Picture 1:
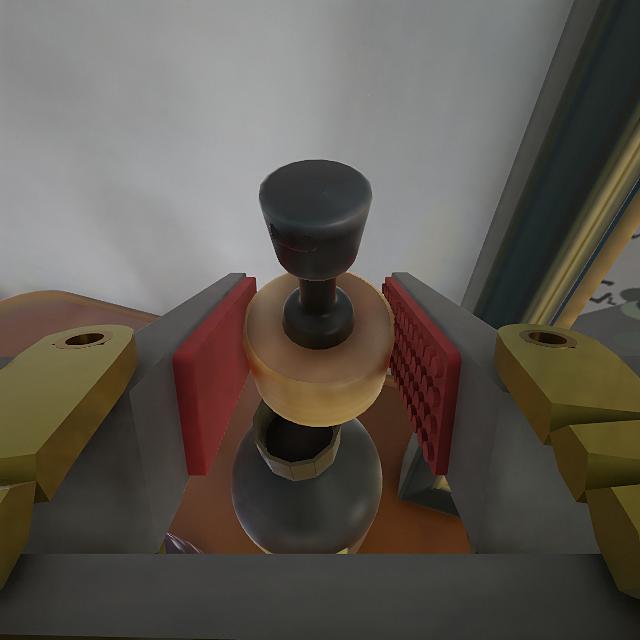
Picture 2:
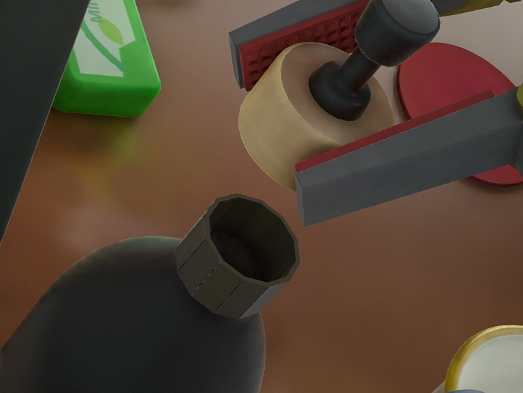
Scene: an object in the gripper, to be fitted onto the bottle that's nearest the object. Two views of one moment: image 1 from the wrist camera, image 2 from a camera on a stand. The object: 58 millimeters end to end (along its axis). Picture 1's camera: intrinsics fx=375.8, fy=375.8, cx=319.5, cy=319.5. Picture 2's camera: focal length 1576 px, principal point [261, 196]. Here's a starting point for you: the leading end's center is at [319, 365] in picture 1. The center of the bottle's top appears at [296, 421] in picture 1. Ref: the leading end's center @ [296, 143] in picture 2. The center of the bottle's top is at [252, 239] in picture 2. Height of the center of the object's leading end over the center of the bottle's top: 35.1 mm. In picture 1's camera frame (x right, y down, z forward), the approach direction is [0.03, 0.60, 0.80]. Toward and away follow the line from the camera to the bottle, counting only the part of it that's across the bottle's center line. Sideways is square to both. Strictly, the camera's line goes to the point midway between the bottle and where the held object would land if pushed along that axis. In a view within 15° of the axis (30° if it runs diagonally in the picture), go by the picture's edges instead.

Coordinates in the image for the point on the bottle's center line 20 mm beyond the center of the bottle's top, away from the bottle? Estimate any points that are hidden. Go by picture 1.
[291, 396]
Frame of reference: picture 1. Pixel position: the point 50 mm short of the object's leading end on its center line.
[316, 225]
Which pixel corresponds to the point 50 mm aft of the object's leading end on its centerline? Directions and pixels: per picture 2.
[393, 27]
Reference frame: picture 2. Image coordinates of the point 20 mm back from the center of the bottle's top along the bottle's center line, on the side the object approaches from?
[287, 201]
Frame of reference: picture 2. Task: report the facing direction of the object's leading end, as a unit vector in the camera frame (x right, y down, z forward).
[-0.48, 0.56, 0.67]
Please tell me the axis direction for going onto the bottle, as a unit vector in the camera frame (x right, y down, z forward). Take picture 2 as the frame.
[-0.49, 0.55, 0.68]
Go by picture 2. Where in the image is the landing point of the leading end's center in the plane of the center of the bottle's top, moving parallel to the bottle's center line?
[235, 212]
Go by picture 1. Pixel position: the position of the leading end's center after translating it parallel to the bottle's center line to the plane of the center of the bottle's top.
[322, 414]
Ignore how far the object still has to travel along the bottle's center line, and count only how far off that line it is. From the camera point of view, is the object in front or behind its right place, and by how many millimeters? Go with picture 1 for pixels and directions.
Behind, 1 mm
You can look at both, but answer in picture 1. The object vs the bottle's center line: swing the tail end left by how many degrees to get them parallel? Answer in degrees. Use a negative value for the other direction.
1
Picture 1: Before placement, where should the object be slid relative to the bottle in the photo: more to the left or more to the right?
It should be slid more to the left.
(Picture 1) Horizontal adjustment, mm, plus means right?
-10 mm
